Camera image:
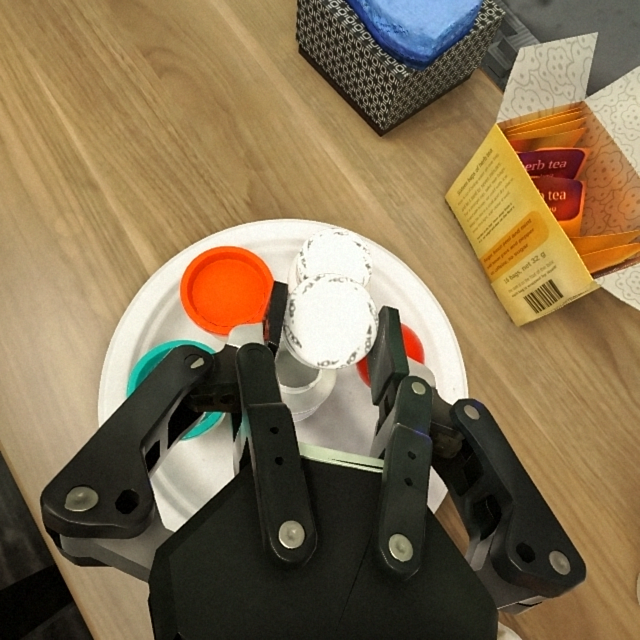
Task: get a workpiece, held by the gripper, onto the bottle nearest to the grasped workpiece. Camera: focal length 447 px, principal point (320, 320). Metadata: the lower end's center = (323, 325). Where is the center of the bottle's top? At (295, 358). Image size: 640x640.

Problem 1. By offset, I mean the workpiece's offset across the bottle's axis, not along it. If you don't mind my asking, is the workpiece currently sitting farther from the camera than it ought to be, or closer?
farther
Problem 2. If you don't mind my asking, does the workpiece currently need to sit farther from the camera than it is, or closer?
closer
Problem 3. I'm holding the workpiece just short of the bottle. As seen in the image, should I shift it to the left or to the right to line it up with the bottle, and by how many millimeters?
To the left, 7 mm
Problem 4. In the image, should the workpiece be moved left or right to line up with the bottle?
Left
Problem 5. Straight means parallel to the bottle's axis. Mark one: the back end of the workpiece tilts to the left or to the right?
right
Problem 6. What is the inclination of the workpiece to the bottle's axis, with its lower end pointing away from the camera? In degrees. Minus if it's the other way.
8
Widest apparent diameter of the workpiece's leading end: 87 px
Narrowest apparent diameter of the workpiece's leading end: 84 px
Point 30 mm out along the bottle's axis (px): (300, 341)
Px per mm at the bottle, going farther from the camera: 2.1
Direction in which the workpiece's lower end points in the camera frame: [-0.19, 0.13, 0.97]
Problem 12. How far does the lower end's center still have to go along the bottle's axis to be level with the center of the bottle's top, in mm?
Hard to tell when looking along the axis: probably 13 to 35 mm. A look from the side would settle it.
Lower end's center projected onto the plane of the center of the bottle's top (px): (318, 337)
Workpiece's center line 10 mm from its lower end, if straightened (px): (326, 318)
